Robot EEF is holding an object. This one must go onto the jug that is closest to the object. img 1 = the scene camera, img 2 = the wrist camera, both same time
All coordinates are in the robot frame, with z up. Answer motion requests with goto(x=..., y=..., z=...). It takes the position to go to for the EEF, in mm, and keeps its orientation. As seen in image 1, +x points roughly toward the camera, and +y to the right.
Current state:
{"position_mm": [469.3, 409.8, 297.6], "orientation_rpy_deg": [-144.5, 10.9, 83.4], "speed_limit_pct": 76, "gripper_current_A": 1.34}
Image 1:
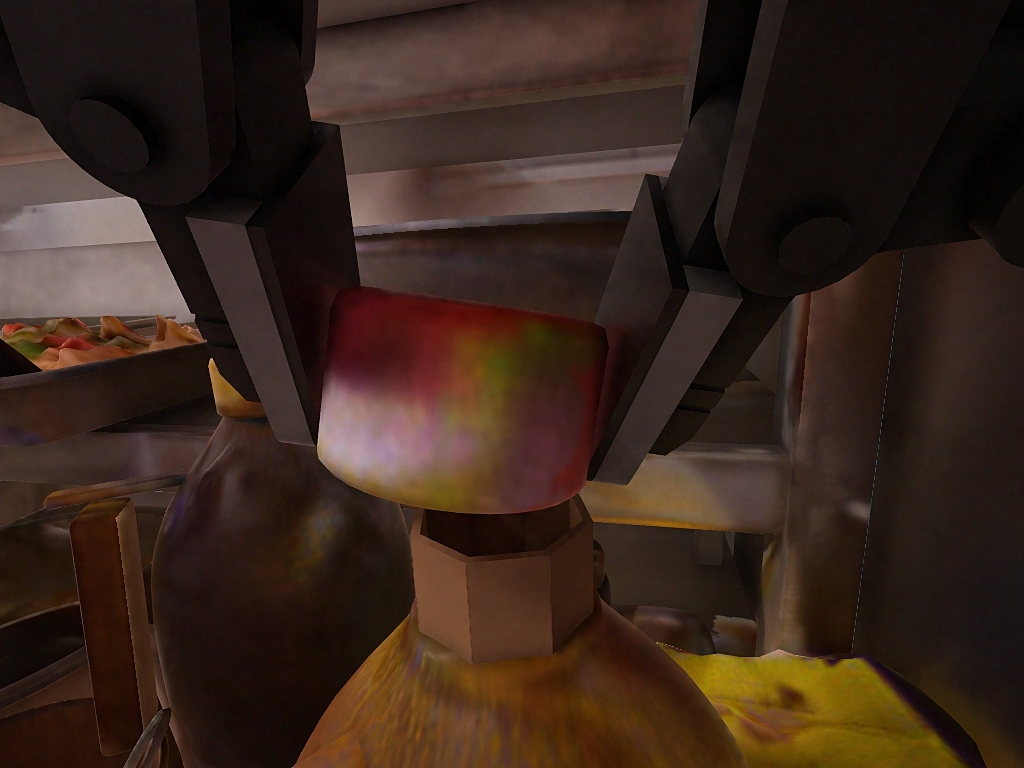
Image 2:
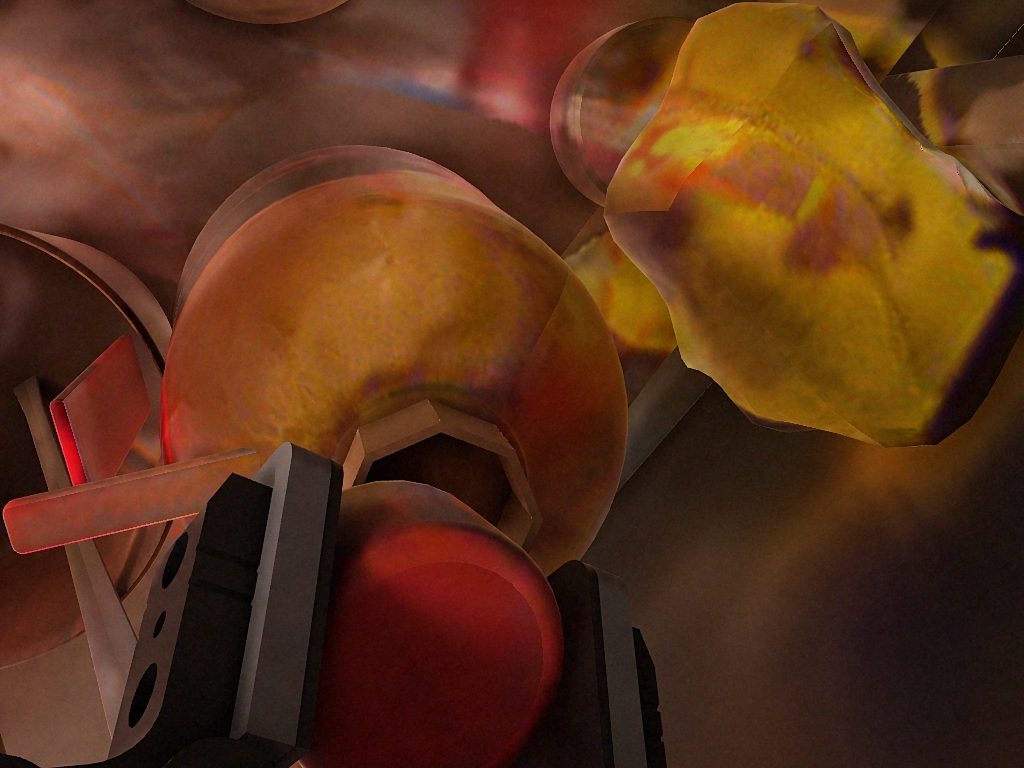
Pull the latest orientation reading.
[-144.5, 10.9, 83.4]
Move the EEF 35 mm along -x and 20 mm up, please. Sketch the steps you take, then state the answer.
Now at [469.3, 409.8, 297.6]
Move by [-35.0, 0.0, 20.0]
x: 469.3 - 35.0 = 434.3
y: 409.8 + 0.0 = 409.8
z: 297.6 + 20.0 = 317.6
=> goto(x=434.3, y=409.8, z=317.6)
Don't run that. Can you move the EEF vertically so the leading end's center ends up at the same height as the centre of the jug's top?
goto(x=469.3, y=409.8, z=284.7)
